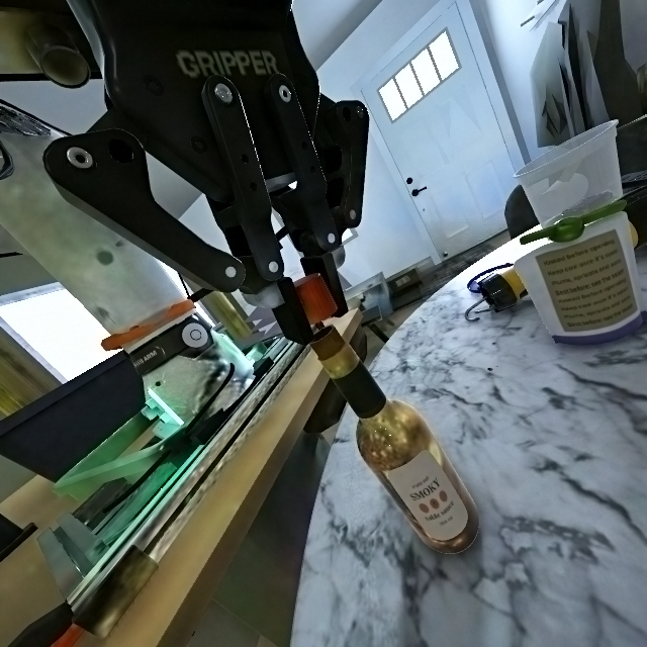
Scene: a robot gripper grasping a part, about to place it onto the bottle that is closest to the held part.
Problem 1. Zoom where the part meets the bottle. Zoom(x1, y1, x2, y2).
zoom(250, 270, 360, 380)
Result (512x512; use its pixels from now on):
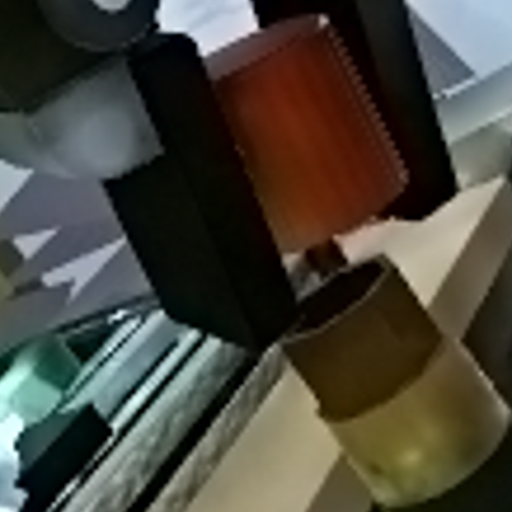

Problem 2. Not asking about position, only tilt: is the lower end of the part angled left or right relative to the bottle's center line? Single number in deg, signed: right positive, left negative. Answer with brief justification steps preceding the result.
Lower end at [317, 213]
20 mm back along its center line: [249, 61]
If it were straight, that would be at [222, 74]
The difference has a component of 28.4 px right
At about 8.66 px/mm, that's 28.4 / 8.66 = 3.3 mm
Its top leans asin(3.3 / 20) = 9° that way, so its lower end points left
=> -9

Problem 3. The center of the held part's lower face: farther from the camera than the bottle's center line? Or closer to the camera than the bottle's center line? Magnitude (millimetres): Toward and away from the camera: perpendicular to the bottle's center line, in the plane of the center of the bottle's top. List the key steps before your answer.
Lower end at [317, 213], bottle at [331, 298]
Gap along the axis ≈ 11.0 mm
Pushed straight on, it lands at [366, 285]
Its miss has a component of 9.2 px closer to the camera
Scale that way ≈ 2.31 px/mm
Offset = 9.2 / 2.31 = 4.0 mm
=> closer, 4.0 mm

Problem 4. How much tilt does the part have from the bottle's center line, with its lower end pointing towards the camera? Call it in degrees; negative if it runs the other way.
-5

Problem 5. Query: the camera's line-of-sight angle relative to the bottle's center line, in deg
74 deg

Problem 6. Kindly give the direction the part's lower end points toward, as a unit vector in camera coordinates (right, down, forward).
[0.38, 0.86, 0.33]
